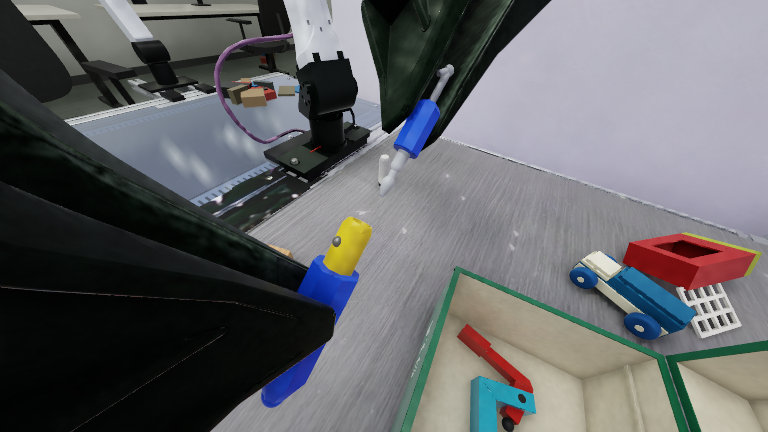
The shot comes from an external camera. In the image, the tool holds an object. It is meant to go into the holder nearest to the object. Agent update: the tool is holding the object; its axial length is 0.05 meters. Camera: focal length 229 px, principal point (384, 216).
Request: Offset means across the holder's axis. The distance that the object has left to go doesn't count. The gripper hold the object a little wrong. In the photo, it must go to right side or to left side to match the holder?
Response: Left side
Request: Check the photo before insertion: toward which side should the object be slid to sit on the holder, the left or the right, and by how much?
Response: The left, 2.2 mm
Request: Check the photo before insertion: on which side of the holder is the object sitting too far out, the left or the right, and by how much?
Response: The right, 2.2 mm
